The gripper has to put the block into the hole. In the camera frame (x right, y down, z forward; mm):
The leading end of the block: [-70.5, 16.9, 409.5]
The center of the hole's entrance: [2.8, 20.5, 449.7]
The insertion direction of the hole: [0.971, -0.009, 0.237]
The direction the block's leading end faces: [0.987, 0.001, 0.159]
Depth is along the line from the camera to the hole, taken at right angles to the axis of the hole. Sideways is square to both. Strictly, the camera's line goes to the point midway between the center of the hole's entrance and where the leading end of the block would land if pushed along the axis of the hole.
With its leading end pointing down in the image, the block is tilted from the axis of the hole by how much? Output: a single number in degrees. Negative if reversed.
1
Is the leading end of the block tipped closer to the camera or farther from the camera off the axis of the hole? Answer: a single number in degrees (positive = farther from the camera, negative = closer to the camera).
-5
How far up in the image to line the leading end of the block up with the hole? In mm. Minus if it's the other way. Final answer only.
-3
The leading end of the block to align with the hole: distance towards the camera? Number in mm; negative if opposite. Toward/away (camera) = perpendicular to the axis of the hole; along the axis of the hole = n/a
-22
